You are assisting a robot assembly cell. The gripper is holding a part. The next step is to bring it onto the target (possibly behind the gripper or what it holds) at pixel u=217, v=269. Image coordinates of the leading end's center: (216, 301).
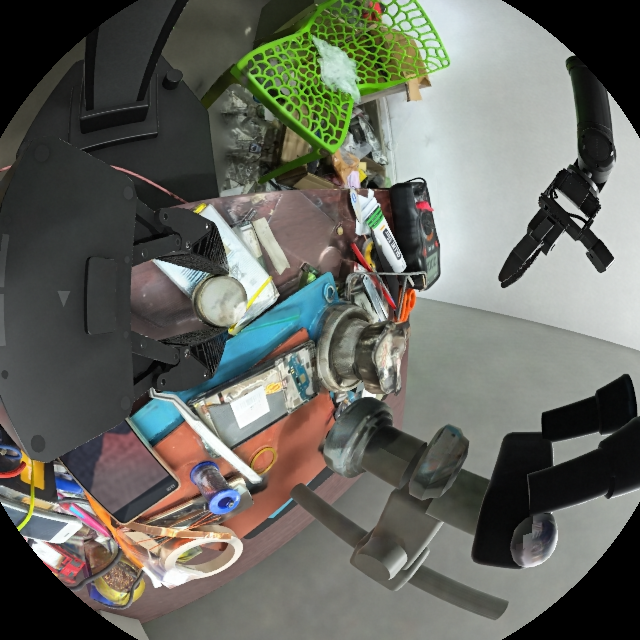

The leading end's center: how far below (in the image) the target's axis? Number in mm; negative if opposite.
25.6

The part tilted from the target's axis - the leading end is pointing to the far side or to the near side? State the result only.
Far side
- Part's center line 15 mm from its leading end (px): (222, 301)
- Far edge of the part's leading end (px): (239, 306)
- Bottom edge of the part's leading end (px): (211, 326)
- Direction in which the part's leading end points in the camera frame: [-0.64, -0.06, 0.77]
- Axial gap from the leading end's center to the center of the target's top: 12.2 mm
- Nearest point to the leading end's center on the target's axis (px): (222, 269)
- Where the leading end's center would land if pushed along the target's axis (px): (211, 299)
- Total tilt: 10°
